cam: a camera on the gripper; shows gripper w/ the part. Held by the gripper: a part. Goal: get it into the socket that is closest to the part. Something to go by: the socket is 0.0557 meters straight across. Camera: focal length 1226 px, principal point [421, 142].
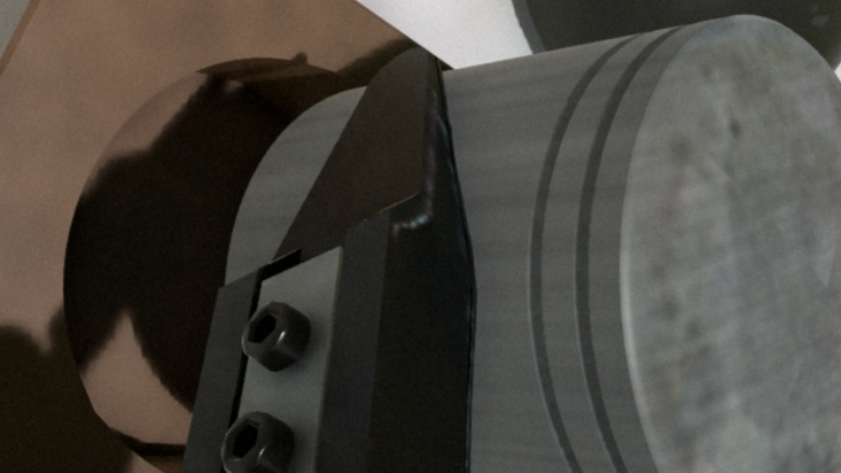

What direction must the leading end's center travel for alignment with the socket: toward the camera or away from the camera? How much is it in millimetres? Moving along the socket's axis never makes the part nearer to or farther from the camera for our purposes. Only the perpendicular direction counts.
Toward, 12 mm
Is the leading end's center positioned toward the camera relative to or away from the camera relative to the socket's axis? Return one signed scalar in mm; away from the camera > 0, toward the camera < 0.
12
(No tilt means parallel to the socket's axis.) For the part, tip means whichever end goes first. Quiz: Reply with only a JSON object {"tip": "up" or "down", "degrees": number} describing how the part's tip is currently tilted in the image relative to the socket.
{"tip": "down", "degrees": 6}
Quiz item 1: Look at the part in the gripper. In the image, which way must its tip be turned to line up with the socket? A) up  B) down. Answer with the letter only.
A
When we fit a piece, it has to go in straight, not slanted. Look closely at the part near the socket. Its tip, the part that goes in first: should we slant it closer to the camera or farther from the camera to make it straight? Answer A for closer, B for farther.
B
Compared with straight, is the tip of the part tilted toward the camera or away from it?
The tip is tilted 8° toward the camera.
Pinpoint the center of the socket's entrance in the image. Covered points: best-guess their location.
[272, 273]
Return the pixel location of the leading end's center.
[396, 296]
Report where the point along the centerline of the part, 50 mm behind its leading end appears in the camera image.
[750, 289]
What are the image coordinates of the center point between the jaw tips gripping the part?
[548, 179]
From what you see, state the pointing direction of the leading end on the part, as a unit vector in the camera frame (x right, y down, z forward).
[-0.72, 0.10, 0.69]
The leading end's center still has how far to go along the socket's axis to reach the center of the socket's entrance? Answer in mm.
11 mm
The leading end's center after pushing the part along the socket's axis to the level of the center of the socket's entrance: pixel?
[349, 290]
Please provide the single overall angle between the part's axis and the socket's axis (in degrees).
10 deg
